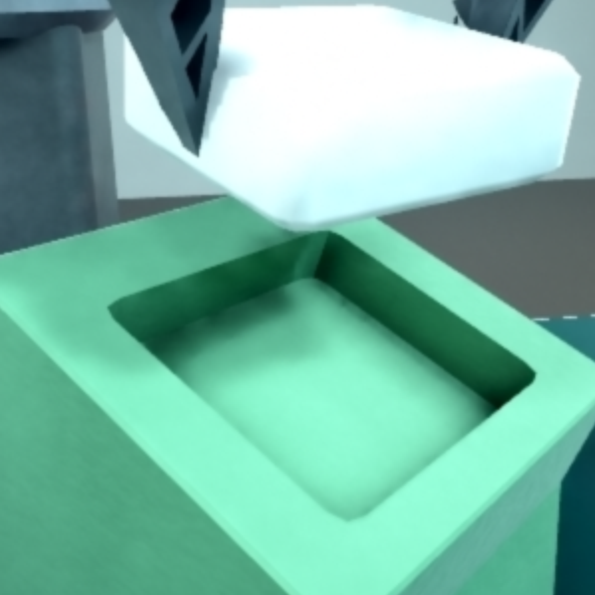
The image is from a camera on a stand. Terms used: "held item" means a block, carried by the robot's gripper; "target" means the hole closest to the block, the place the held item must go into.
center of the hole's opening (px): (336, 342)
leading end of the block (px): (339, 156)
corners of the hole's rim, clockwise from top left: (98, 305), (329, 226), (543, 374), (347, 530)
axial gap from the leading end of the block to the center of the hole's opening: 28.6 mm
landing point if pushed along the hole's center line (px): (295, 290)

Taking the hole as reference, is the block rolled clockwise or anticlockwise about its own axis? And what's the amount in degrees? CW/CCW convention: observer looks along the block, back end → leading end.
clockwise, 13.6 deg

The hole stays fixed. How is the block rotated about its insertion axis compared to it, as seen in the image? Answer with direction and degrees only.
clockwise 13.6 degrees

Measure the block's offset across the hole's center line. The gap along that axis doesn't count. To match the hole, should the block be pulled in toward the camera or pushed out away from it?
Pulled in

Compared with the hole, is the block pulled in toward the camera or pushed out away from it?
Pushed out

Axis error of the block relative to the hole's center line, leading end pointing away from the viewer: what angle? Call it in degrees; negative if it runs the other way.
-3.9

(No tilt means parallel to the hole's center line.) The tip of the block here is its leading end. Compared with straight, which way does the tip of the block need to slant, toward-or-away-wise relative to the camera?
Away from the camera

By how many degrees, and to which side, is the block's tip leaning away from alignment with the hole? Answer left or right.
12.0 degrees, right

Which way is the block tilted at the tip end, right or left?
Right

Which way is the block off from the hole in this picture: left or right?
left

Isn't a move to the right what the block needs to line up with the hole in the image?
Yes
